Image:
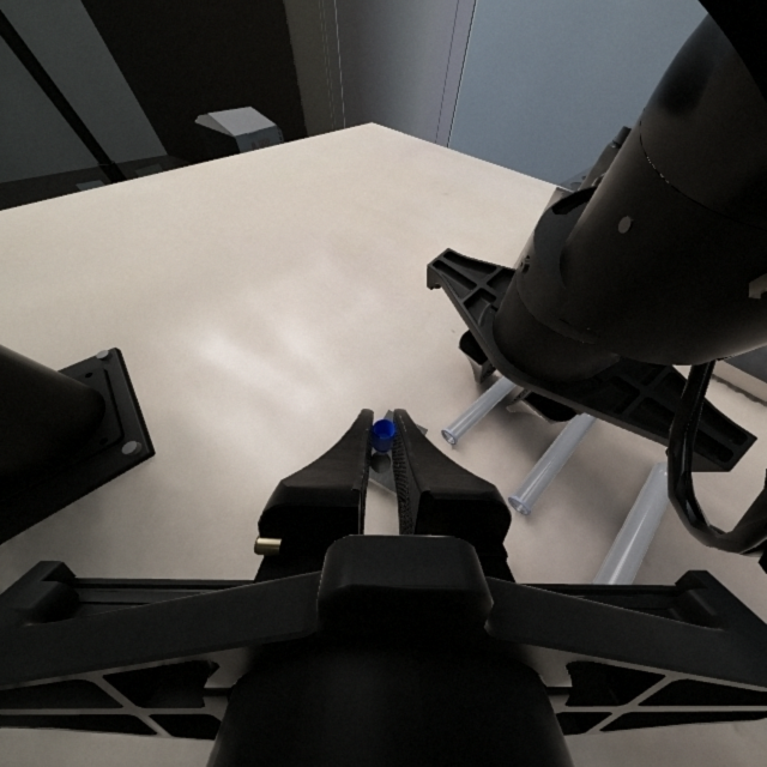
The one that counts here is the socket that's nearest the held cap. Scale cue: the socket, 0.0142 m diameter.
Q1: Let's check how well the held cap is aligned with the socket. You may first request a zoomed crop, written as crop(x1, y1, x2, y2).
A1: crop(320, 370, 440, 490)
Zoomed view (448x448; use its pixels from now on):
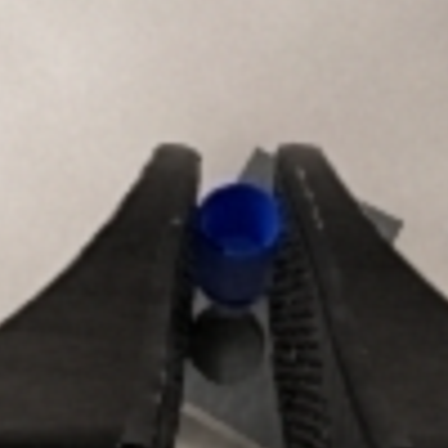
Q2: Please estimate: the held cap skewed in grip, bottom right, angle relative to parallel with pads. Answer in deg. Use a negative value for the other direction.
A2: 0
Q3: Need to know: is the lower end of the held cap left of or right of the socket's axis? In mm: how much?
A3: right, 0.5 mm
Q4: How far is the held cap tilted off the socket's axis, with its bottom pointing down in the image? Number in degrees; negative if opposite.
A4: 14
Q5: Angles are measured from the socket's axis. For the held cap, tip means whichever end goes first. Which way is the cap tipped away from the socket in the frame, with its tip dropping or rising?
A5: dropping
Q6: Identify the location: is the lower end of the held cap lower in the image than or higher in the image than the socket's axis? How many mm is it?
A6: higher, 1.5 mm
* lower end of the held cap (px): (233, 280)
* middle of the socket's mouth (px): (226, 342)
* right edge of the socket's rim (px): (265, 342)
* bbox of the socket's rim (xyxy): [186, 302, 265, 384]
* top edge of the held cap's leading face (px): (233, 248)
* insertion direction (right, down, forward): [-0.03, 0.51, 0.86]
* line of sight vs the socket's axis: 12°
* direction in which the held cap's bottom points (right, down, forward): [-0.05, 0.71, 0.71]
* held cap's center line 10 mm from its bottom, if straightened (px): (235, 260)
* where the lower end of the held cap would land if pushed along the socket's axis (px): (228, 334)
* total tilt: 14°
